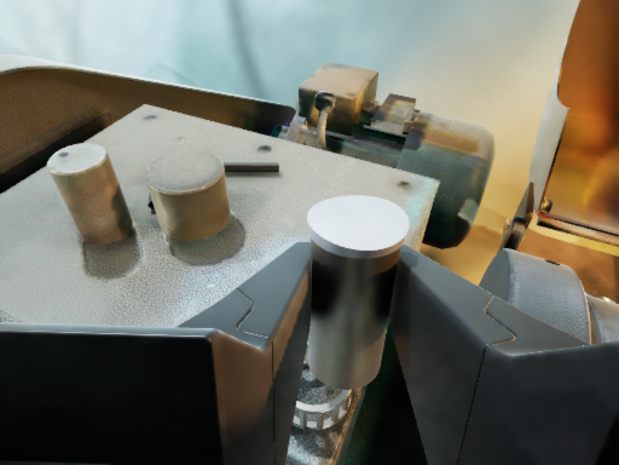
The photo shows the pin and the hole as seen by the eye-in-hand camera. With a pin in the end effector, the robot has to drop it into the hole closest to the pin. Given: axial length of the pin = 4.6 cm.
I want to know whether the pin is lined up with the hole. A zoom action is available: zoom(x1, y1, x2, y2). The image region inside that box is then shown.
zoom(180, 135, 510, 465)
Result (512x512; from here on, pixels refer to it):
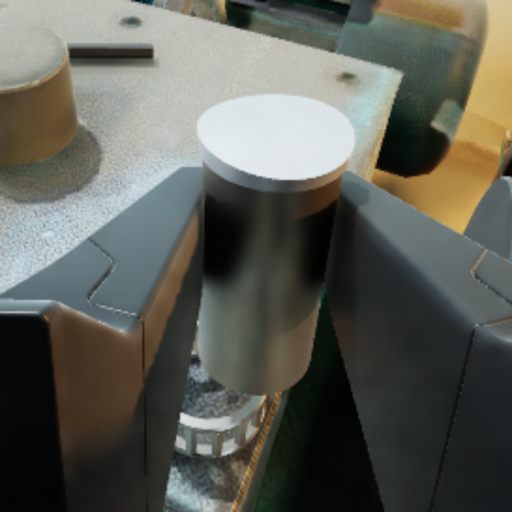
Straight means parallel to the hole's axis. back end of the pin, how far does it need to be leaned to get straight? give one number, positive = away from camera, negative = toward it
-9°
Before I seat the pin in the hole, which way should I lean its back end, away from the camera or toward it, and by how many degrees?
Toward the camera, by 9 degrees.
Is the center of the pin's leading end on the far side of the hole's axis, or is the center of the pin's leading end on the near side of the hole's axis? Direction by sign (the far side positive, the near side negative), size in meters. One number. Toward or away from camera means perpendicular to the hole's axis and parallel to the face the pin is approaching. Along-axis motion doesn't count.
-0.0039
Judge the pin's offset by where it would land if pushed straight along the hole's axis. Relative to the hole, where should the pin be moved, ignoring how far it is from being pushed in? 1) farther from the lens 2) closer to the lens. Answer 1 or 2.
1
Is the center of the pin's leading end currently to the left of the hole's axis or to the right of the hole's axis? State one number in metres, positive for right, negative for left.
0.0082
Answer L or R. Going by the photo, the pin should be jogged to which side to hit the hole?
L
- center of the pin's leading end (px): [253, 349]
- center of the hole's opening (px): [207, 368]
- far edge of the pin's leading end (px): [256, 307]
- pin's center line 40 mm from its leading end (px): [272, 163]
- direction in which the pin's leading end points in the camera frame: [-0.02, 0.83, 0.56]
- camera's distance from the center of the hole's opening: 13.8 cm
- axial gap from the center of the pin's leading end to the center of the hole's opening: 0.0159 m
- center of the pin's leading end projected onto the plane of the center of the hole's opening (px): [247, 392]
